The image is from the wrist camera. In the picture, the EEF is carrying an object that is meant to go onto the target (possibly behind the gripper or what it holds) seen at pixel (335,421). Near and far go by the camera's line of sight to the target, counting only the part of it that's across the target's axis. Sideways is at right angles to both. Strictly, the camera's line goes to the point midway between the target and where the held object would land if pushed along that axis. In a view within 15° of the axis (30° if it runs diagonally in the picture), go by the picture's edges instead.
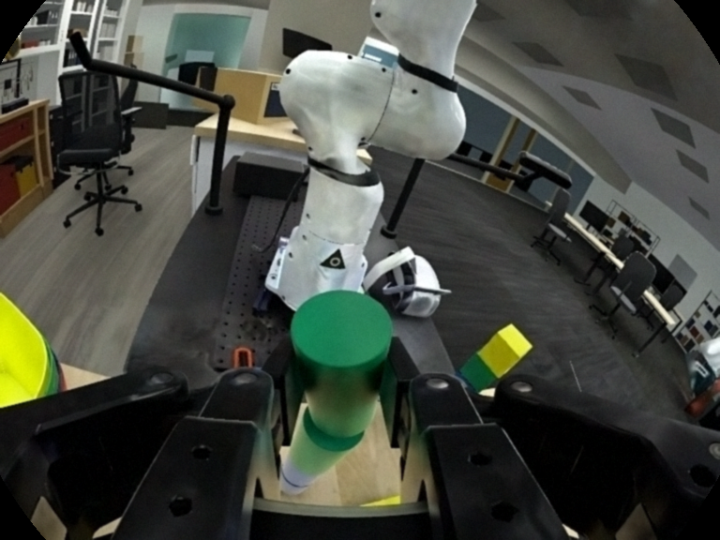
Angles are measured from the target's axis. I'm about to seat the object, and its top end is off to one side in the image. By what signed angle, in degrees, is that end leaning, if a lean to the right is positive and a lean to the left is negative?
-13°
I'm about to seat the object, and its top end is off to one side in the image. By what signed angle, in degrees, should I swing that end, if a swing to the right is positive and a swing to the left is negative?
13°
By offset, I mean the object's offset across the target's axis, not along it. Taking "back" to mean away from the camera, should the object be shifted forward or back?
forward
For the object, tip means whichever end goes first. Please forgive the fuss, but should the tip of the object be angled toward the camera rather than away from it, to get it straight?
Yes
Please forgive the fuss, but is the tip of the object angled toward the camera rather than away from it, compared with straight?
No
